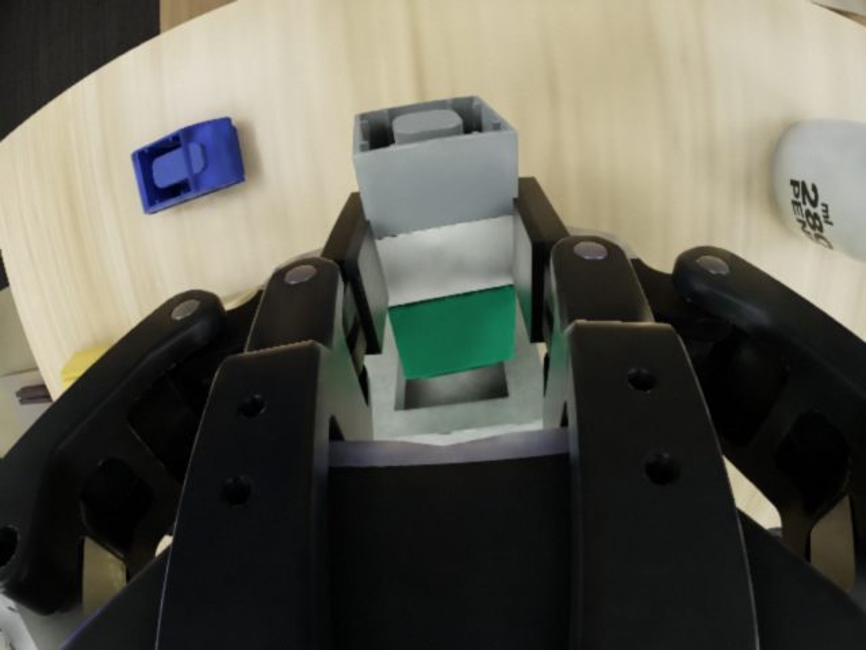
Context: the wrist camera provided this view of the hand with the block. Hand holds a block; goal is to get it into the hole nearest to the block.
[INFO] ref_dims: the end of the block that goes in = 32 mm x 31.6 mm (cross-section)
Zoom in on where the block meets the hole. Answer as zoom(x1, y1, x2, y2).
zoom(310, 0, 800, 490)
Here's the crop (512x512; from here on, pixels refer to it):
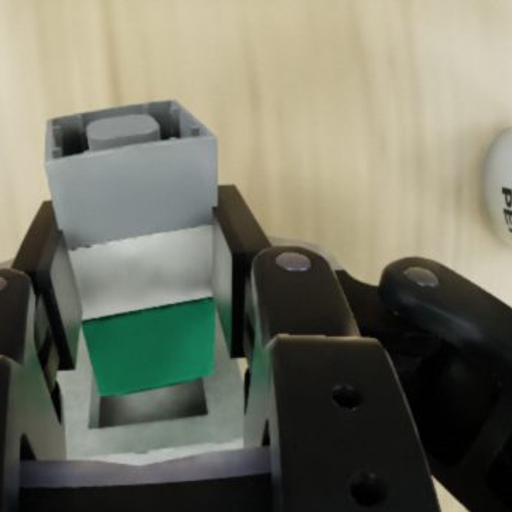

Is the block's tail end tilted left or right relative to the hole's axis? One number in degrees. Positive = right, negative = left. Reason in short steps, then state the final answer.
Leading end at [148, 356]
50 mm back along its center line: [131, 208]
If it were straight, that would be at [111, 210]
The difference has a component of 19.7 px right
At about 4.34 px/mm, that's 19.7 / 4.34 = 4.5 mm
Its tail end leans asin(4.5 / 50) = 5° that way, so its leading end points left
Answer: +5

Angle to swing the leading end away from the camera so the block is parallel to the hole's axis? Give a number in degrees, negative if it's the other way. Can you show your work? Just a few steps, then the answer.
If it were straight, the block would be seen about 44° from end-on
It's seen about 43° from end-on
Its tail end leans 44 - 43 = 1° toward the camera, so its leading end points away from the camera
Answer: -1

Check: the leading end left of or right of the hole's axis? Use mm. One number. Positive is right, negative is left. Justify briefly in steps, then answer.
Leading end at [148, 356], hole at [146, 376]
Gap along the axis ≈ 6.9 mm
Pushed straight in, it lands at [152, 371]
Its miss has a component of 7.2 px right
Scale that way ≈ 3.19 px/mm
Offset = 7.2 / 3.19 = 2.3 mm
Answer: +2.3

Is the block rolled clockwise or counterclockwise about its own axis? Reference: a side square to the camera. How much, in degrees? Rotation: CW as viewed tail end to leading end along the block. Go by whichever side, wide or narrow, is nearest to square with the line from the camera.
counterclockwise, 6°

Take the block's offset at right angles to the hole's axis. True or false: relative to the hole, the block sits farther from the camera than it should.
True

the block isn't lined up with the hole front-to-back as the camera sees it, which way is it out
back, away from the camera

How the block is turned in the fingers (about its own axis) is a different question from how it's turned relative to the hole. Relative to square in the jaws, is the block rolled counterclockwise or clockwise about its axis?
counterclockwise

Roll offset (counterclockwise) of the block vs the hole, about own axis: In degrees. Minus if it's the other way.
+9

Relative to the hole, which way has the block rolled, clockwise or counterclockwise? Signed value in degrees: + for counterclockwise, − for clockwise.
+9
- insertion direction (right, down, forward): [0.20, 0.70, 0.69]
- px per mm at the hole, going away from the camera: 2.4
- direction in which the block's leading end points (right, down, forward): [0.11, 0.71, 0.70]
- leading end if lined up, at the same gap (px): [142, 361]
